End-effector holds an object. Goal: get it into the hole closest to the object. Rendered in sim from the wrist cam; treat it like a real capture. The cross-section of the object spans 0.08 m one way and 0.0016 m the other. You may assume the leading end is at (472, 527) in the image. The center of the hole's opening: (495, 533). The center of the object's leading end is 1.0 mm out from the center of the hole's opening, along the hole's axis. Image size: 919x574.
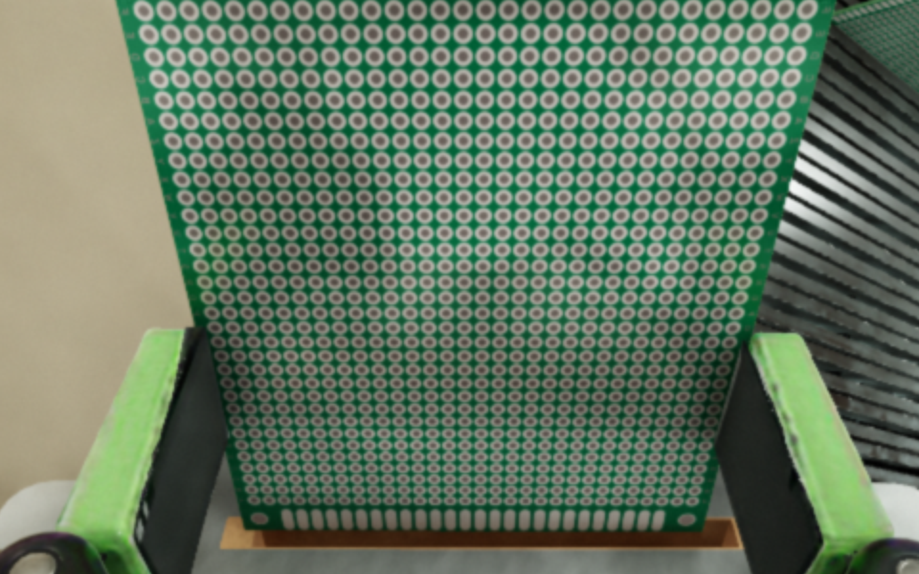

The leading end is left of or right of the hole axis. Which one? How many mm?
3.9 mm left
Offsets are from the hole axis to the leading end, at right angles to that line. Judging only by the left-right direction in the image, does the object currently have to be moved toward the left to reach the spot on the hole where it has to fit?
No
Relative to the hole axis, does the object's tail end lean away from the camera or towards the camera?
Away
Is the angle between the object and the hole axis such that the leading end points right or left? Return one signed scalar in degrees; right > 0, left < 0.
0
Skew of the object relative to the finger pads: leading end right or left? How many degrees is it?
1 degree right
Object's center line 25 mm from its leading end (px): (473, 421)
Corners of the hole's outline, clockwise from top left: (257, 518), (731, 519), (739, 547), (251, 547)
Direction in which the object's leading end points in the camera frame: [0.00, 0.79, 0.62]
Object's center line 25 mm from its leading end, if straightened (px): (474, 428)
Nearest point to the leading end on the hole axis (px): (495, 529)
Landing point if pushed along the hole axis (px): (472, 531)
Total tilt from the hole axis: 4 degrees
